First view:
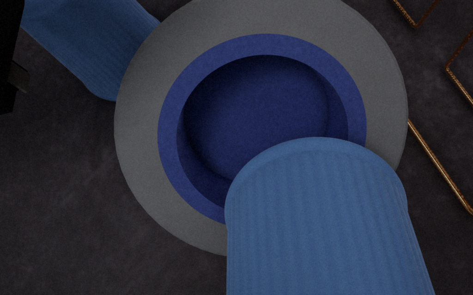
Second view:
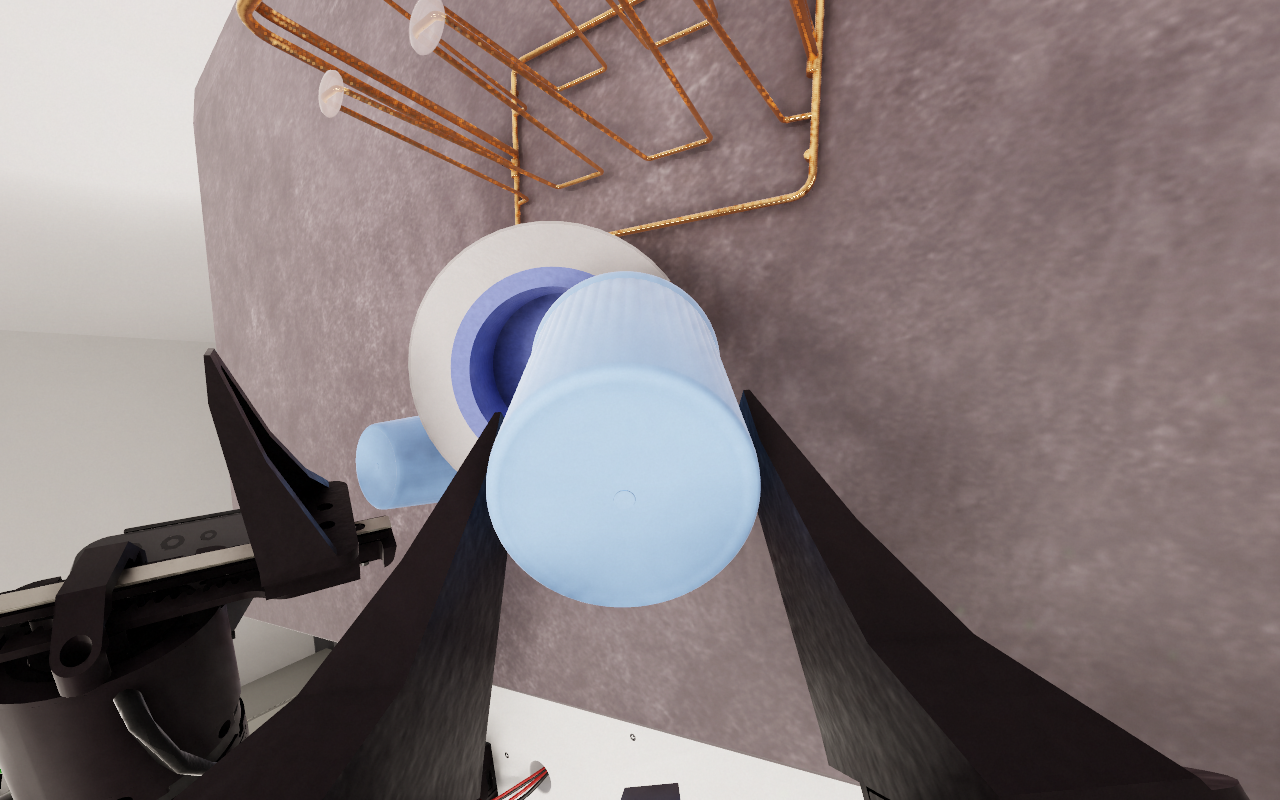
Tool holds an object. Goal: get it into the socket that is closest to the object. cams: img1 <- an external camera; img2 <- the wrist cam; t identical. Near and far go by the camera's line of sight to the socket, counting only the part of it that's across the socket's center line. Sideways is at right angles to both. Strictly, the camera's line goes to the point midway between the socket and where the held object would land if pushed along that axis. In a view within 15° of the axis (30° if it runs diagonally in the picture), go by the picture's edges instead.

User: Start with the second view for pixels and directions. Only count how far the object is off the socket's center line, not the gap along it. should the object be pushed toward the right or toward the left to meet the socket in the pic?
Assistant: toward the left
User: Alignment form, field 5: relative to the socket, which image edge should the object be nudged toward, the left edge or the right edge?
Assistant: Left edge
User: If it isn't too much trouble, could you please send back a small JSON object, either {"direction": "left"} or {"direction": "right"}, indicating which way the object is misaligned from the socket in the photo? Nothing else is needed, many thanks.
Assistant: {"direction": "right"}
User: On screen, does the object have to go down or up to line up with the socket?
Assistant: Down
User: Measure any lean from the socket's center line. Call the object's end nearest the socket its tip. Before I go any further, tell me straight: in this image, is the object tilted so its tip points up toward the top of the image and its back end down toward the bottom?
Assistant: Yes
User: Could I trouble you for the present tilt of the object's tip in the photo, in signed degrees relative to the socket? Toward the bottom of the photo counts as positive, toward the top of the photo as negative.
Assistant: -9.1°
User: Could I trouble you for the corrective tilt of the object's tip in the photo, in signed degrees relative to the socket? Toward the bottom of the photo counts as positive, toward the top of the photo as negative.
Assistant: +9.1°
